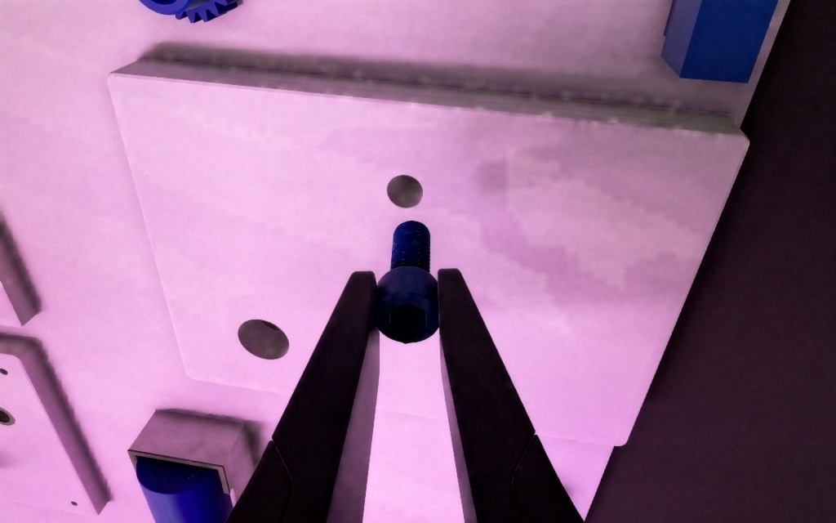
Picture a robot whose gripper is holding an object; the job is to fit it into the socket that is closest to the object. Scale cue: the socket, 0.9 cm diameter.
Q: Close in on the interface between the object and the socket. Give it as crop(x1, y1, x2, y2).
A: crop(360, 140, 550, 330)
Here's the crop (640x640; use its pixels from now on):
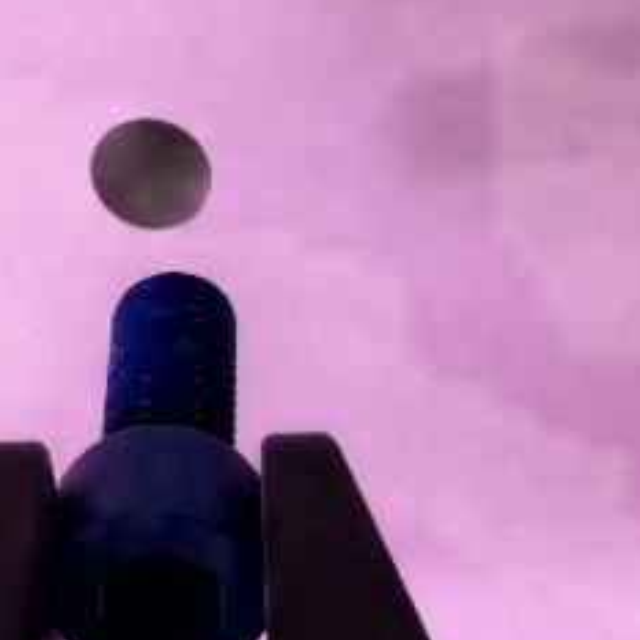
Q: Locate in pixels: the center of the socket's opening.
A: (151, 175)
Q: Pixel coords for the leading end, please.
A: (174, 319)
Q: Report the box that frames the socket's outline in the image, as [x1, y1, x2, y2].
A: [92, 120, 210, 228]
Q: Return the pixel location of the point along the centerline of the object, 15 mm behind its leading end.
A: (164, 453)
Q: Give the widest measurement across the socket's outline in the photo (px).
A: 121 px
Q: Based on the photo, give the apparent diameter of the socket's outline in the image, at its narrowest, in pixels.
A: 105 px
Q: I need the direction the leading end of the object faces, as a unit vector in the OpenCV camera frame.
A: [0.03, -0.58, 0.81]
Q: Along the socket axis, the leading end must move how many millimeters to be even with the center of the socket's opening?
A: 16.9 mm
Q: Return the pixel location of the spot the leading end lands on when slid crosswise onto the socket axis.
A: (107, 289)
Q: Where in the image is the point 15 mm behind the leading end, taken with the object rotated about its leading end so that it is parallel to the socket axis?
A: (133, 447)
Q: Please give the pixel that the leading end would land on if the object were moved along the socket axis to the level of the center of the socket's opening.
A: (211, 203)
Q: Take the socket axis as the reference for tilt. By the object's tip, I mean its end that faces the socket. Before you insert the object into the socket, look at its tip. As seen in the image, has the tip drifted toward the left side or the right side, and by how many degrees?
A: The left side, 7 degrees
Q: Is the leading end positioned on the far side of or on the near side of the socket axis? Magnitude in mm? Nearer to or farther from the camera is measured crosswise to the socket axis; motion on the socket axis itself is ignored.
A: Far side, 0.5 mm
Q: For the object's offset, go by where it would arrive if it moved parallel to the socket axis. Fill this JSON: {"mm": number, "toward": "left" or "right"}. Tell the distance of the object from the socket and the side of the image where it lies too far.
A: {"mm": 4.9, "toward": "right"}
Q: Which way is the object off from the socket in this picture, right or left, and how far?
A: Right, 4.9 mm
